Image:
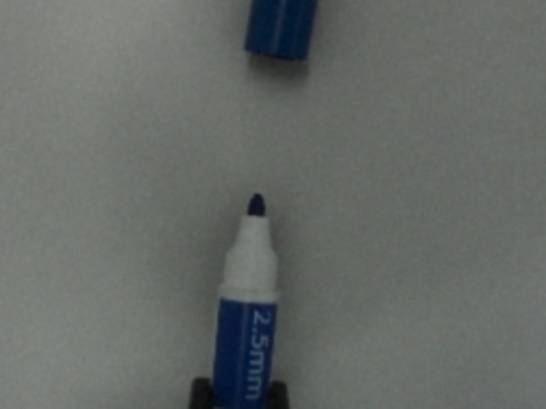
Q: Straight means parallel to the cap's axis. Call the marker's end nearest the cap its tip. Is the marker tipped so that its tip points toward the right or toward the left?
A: Its tip points toward the left.

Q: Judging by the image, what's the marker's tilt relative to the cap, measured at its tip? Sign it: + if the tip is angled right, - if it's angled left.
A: -5°

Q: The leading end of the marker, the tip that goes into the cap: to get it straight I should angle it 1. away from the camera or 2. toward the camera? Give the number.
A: 2

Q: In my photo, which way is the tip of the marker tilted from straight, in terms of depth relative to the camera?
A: Away from the camera

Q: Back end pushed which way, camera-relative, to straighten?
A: Away from the camera.

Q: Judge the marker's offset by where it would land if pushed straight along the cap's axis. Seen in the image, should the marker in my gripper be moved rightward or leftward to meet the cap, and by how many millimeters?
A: Leftward, 1.8 mm
